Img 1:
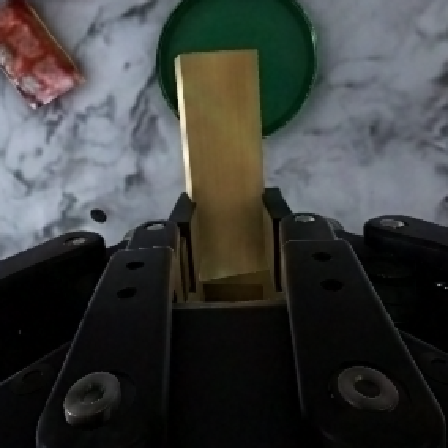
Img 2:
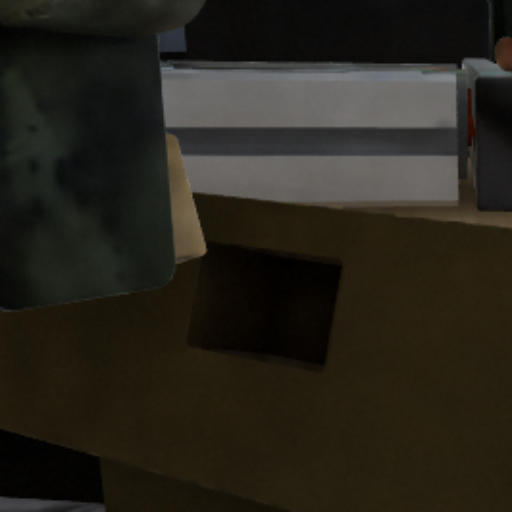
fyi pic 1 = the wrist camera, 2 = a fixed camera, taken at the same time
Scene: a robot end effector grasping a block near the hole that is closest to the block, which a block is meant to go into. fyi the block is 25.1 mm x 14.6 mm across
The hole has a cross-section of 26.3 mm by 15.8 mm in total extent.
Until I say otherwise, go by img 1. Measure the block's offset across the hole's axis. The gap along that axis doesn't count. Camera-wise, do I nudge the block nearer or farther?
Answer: farther

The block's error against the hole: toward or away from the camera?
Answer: Toward

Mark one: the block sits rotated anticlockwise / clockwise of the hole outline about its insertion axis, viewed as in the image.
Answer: anticlockwise

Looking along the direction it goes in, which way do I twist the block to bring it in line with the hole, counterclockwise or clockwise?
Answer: Twist it 20° clockwise.

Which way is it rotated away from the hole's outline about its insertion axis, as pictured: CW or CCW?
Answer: CCW

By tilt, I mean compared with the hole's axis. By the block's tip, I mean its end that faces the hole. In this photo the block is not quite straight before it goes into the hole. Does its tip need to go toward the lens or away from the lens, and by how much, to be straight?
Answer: Away from the lens, 14°

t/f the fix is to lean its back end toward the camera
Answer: true
